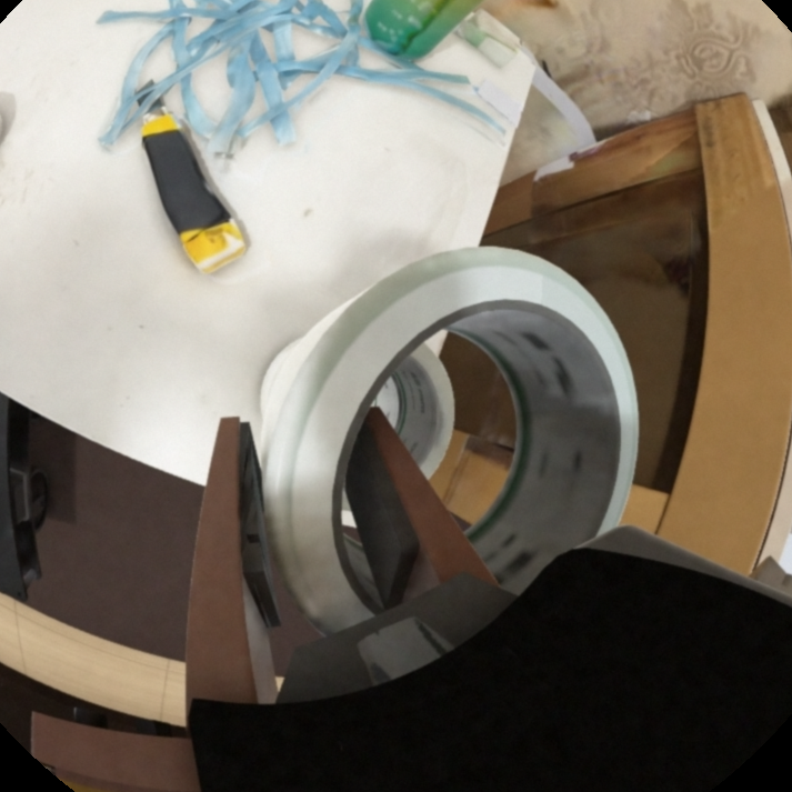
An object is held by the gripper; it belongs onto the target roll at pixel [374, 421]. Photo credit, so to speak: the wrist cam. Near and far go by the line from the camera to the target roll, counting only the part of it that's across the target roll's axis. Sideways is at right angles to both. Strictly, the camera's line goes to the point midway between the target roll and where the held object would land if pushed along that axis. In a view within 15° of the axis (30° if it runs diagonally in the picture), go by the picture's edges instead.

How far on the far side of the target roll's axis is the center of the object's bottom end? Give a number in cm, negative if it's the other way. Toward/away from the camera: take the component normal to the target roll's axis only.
-1.7
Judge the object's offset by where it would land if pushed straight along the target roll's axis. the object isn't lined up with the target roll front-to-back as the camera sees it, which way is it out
forward, toward the camera
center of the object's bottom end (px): (425, 446)
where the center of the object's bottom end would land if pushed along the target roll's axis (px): (348, 409)
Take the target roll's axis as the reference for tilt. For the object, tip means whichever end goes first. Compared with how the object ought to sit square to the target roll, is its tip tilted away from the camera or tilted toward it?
Away from the camera
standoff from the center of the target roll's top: 7.9 cm
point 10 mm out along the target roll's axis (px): (381, 425)
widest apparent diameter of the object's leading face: 305 px
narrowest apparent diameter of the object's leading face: 273 px
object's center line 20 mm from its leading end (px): (457, 461)
